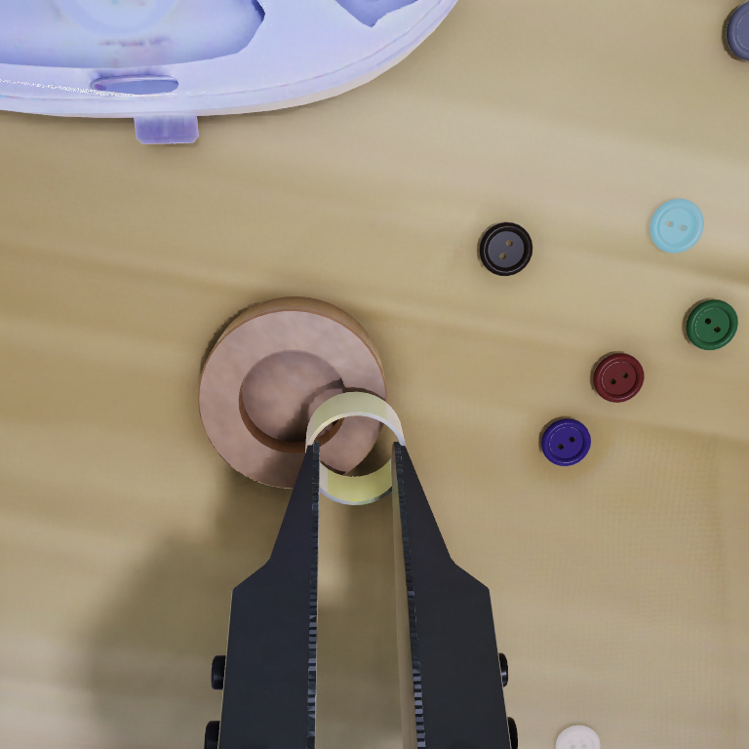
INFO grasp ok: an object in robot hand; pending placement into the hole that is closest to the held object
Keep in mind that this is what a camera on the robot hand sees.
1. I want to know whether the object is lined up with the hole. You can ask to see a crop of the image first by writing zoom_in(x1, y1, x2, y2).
zoom_in(200, 200, 610, 610)
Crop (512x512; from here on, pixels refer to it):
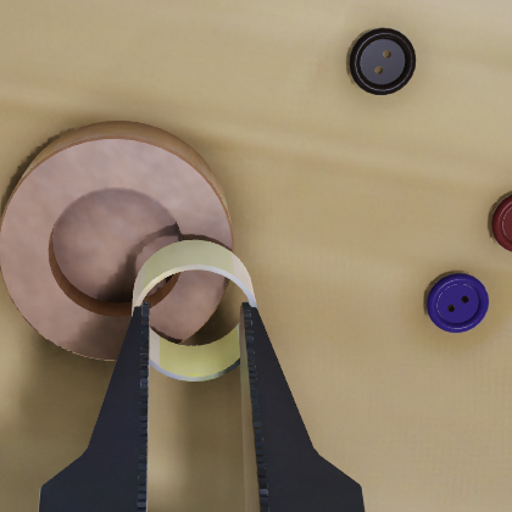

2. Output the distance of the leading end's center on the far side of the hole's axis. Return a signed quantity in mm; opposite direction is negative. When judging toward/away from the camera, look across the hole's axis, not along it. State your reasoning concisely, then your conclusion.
Leading end at [193, 296], hole at [116, 253]
Gap along the axis ≈ 3.4 mm
Pushed straight in, it lands at [192, 289]
Its miss has a component of 32.9 px farther from the camera
Scale that way ≈ 5.74 px/mm
Offset = 32.9 / 5.74 = 5.7 mm
=> 5.7

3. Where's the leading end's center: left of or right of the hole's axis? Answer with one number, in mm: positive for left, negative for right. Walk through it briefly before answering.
Leading end at [193, 296], hole at [116, 253]
Gap along the axis ≈ 3.4 mm
Pushed straight in, it lands at [192, 289]
Its miss has a component of 77.7 px right
Scale that way ≈ 6.06 px/mm
Offset = 77.7 / 6.06 = 12.8 mm
=> -12.8

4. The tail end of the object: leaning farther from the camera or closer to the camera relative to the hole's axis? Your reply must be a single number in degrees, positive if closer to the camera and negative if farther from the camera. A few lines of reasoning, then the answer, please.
If it were straight, the object would be seen about 20° from end-on
It's seen about 23° from end-on
Its tail end leans 23 - 20 = 3° farther from the camera, so its leading end points closer to the camera
=> -3

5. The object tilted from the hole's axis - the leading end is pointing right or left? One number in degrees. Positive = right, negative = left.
-1

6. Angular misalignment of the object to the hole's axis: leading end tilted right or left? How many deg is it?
left, 1°

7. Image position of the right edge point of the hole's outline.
[184, 255]

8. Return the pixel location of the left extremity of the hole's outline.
[48, 250]

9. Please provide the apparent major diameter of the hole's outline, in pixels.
136 px

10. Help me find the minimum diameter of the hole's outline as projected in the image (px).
128 px

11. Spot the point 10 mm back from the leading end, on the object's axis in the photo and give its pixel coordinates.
[195, 321]

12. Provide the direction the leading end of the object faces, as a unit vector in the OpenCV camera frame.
[-0.06, -0.32, 0.95]

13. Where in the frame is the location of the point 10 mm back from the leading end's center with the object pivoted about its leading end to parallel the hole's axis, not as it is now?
[194, 318]
